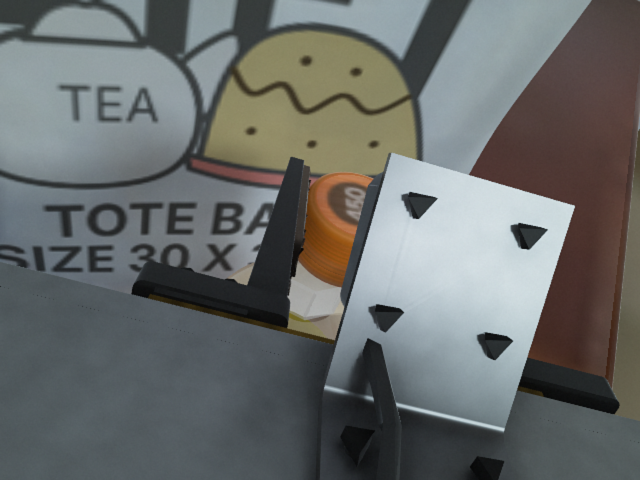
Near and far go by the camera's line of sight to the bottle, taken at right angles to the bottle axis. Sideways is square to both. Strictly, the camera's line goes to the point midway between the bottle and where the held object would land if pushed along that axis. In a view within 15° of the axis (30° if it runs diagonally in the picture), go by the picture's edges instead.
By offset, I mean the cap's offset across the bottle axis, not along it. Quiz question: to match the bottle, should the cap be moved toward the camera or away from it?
Toward it
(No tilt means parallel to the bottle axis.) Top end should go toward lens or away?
toward
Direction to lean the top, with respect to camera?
Toward the camera.
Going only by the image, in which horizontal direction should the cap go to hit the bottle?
Leftward
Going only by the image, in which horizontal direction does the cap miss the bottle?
Rightward
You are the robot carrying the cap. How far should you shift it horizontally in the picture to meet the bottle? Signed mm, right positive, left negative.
-5.4 mm
